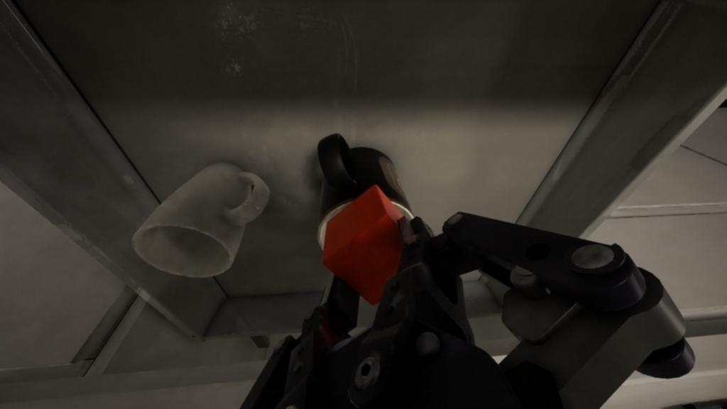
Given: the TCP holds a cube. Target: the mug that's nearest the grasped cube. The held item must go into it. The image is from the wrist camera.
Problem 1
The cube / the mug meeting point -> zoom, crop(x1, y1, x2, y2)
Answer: crop(250, 80, 500, 330)
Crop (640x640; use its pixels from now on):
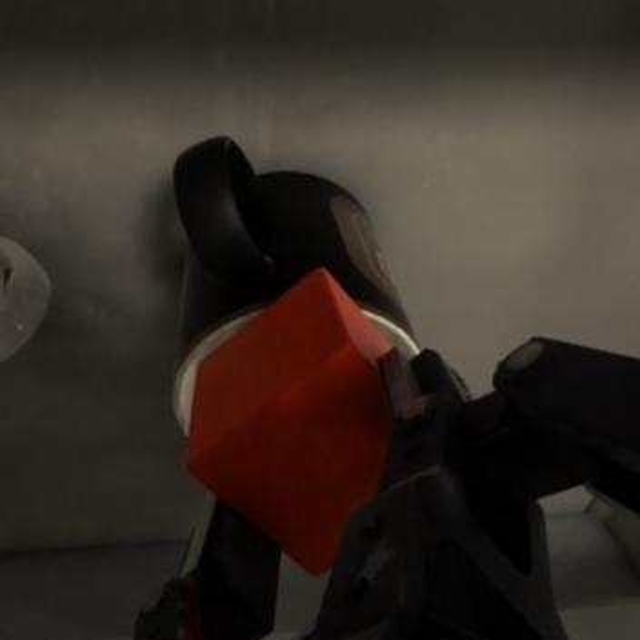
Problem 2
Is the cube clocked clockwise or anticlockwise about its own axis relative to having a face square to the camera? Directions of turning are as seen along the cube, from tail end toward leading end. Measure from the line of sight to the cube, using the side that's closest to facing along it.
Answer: Anticlockwise
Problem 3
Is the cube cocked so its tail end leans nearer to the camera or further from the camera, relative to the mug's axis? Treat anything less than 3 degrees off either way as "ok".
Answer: Nearer
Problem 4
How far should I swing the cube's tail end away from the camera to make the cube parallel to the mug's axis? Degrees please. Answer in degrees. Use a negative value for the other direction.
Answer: 16
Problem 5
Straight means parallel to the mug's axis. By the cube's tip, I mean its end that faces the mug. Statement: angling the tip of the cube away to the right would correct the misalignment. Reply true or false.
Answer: true
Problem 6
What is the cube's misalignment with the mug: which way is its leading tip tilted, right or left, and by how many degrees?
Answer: Left, 2 degrees
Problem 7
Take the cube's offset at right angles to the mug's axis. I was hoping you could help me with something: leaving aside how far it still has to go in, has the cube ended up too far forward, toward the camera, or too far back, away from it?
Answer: forward
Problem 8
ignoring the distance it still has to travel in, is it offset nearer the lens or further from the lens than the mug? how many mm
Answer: nearer the lens, 29 mm
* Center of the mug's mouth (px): [301, 400]
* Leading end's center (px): [308, 369]
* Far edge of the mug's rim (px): [311, 469]
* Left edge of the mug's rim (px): [182, 417]
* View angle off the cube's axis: 30 degrees
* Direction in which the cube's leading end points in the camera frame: [-0.09, -0.42, 0.90]
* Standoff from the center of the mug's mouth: 13 mm
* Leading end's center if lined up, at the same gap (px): [304, 428]
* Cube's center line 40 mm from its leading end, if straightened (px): [325, 480]
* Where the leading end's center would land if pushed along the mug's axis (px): [304, 341]
